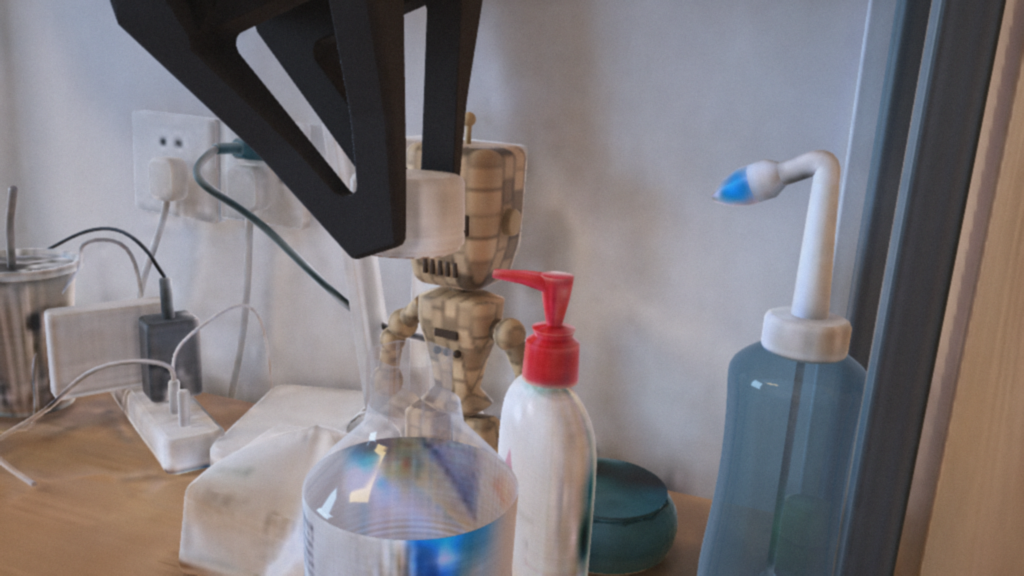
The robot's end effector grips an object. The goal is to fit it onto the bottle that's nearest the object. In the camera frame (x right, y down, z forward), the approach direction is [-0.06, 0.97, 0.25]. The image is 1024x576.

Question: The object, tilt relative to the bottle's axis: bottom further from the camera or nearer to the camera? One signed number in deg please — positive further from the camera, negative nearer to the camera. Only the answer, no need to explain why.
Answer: -1
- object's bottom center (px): [407, 249]
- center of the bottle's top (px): [410, 353]
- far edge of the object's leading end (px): [407, 239]
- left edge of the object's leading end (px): [353, 248]
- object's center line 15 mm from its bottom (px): [407, 190]
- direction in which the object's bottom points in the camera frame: [-0.04, 0.97, 0.23]
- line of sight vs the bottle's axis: 71°
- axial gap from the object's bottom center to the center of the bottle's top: 28.5 mm
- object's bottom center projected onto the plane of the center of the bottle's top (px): [404, 353]
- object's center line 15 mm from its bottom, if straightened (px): [408, 191]
